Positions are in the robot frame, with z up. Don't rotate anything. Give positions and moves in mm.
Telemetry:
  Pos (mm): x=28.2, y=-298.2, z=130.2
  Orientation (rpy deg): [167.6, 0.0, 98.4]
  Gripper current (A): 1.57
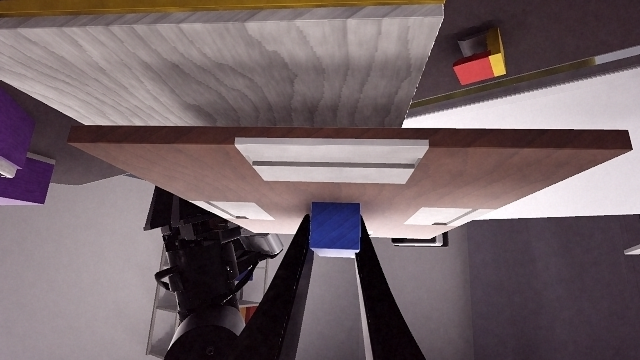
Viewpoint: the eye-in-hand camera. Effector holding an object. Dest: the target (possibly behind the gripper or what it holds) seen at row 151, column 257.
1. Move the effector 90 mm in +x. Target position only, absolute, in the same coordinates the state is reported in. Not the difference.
x=118.2, y=-298.2, z=130.2

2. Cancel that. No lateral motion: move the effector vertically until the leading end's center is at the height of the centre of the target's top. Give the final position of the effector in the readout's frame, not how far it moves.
x=28.2, y=-298.2, z=111.3
